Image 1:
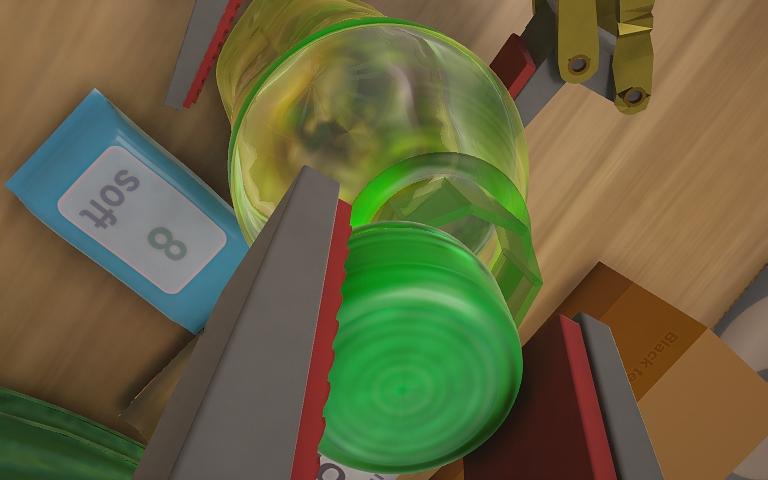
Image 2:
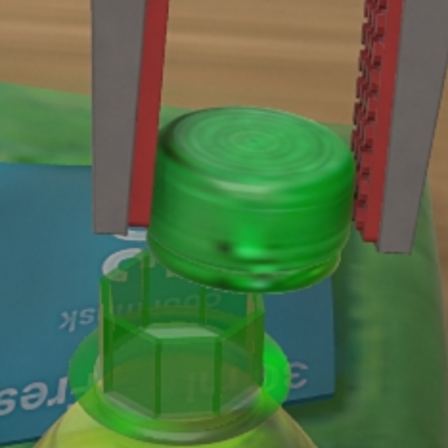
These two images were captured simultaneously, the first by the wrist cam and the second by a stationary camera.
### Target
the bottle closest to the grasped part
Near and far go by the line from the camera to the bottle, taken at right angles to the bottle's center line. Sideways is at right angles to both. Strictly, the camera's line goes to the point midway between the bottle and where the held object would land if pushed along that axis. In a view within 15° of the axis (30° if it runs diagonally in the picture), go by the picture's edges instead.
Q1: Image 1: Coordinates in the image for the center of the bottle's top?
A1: [462, 286]
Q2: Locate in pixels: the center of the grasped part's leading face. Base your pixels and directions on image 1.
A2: [390, 312]
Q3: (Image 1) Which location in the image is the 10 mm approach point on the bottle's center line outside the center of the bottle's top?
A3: [486, 317]
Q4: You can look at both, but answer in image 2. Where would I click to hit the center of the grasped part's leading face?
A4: [243, 249]
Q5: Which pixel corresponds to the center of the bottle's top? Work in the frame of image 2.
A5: [181, 294]
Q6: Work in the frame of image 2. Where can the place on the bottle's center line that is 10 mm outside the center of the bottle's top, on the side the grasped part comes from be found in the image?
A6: [183, 237]
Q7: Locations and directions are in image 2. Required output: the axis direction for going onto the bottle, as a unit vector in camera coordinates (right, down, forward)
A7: [-0.05, 0.81, 0.58]
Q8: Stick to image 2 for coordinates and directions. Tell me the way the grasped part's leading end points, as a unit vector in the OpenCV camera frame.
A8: [-0.11, 0.89, 0.45]
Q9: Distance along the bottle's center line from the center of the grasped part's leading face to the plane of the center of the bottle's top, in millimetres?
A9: 3.0 mm
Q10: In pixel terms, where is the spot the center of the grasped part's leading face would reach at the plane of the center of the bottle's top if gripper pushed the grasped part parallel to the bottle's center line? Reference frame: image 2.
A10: [242, 266]
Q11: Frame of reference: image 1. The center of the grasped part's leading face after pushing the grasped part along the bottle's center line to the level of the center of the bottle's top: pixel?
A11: [386, 303]
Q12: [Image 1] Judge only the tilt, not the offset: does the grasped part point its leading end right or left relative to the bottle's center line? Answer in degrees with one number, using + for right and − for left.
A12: 9
